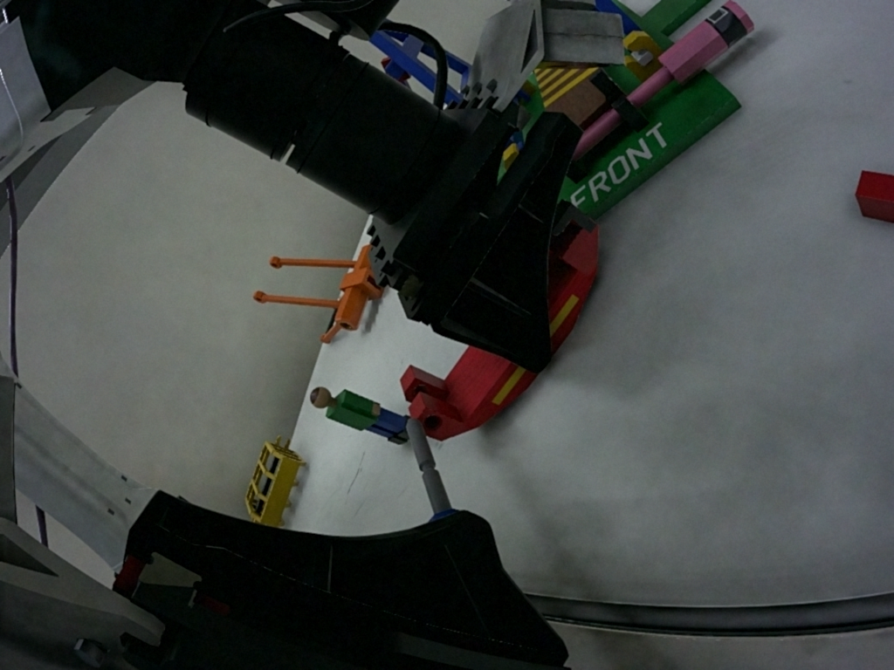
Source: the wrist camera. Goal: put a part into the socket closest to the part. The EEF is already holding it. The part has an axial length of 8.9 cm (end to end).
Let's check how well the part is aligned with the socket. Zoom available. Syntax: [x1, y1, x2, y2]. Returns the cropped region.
[350, 340, 480, 470]
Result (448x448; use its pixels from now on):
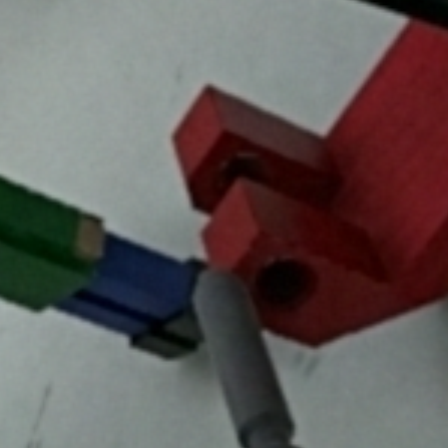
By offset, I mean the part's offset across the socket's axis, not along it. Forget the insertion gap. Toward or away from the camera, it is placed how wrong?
Too much toward the camera
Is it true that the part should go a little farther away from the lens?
Yes
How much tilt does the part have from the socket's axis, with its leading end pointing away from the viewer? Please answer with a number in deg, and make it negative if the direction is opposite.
0.3
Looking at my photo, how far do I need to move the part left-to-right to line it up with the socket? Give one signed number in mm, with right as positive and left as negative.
+9.6 mm
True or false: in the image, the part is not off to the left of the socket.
False
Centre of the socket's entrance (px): [244, 180]
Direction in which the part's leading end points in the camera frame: [-0.26, -0.45, 0.86]
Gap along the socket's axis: 29.4 mm
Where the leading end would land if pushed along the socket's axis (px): [179, 170]
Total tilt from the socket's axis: 0.3°
